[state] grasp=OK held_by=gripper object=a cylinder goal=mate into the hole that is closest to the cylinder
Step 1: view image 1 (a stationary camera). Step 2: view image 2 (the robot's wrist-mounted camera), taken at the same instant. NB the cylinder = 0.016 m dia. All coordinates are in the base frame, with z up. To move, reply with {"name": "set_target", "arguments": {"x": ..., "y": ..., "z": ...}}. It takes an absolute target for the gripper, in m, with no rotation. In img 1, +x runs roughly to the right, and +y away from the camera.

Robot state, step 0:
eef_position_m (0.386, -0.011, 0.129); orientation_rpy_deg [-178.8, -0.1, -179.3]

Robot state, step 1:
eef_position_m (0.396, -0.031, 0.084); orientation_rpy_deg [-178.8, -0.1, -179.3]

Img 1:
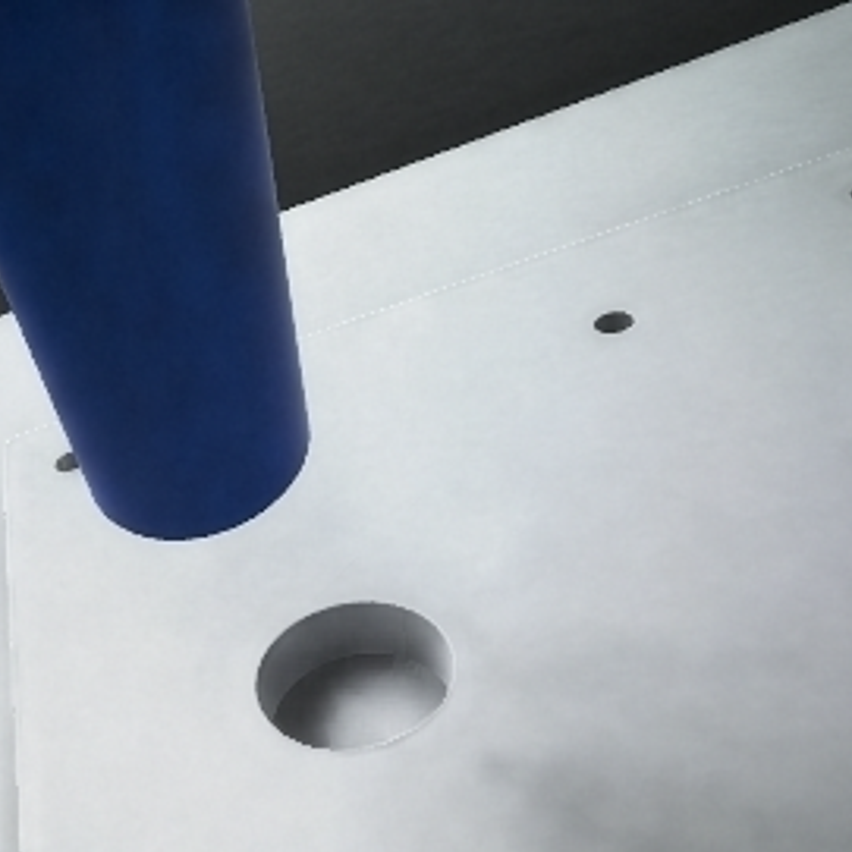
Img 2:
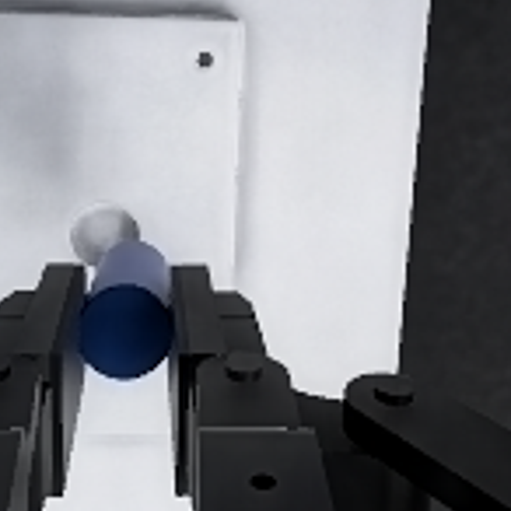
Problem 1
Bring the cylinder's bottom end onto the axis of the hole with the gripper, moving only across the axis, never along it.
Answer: {"name": "set_target", "arguments": {"x": 0.404, "y": -0.031, "z": 0.084}}
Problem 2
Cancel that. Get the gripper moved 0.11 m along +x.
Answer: {"name": "set_target", "arguments": {"x": 0.506, "y": -0.031, "z": 0.084}}
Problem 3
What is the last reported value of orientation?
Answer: [-178.8, -0.1, -179.3]
